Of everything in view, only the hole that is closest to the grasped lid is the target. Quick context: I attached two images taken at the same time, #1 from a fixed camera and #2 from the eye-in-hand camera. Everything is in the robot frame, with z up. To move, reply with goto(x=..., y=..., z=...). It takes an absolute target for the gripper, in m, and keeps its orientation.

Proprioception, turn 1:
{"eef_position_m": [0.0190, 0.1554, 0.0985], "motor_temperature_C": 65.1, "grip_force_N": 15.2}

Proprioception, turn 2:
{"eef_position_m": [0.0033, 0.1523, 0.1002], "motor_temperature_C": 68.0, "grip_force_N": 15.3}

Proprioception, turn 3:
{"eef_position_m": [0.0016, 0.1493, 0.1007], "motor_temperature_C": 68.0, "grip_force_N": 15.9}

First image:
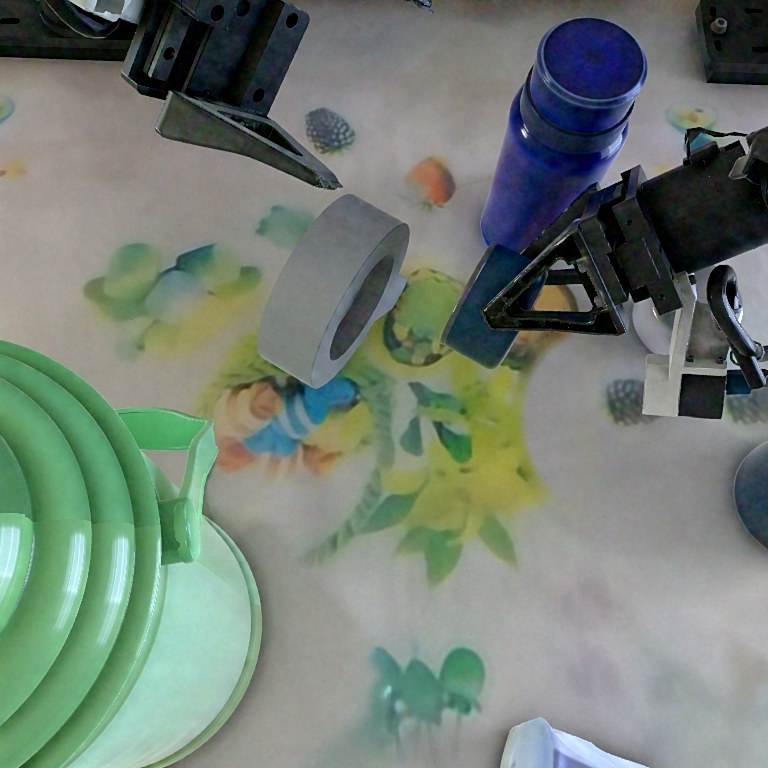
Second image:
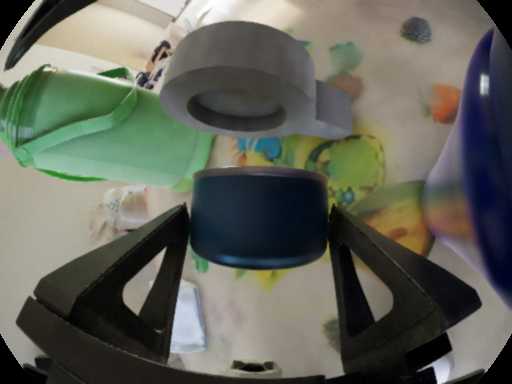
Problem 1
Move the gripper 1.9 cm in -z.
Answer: goto(x=0.0016, y=0.1493, z=0.0817)
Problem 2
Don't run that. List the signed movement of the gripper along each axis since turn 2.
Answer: [-0.0017, -0.0030, 0.0005]
